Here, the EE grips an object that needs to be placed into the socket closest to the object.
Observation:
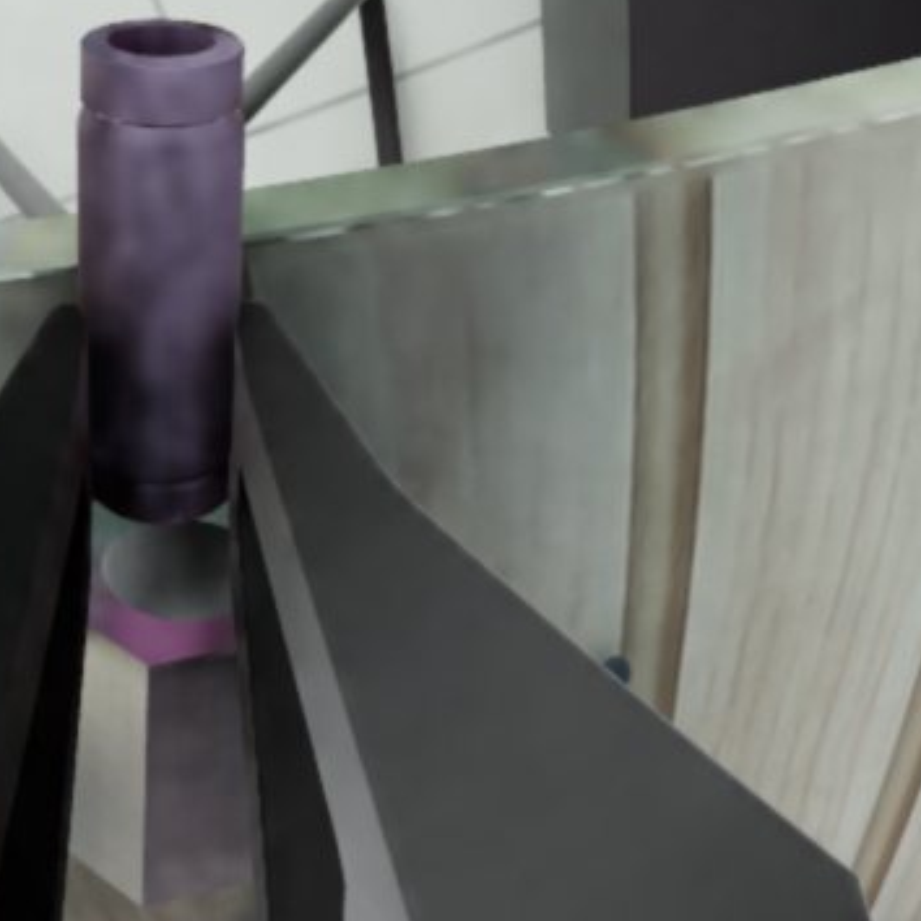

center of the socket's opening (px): (182, 566)
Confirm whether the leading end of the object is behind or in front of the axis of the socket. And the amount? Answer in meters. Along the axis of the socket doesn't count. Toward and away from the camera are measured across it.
behind, 0.0049 m
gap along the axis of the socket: 0.0061 m
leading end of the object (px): (160, 484)
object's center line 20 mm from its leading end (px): (161, 303)
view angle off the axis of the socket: 47 deg
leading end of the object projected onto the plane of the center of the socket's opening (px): (159, 532)
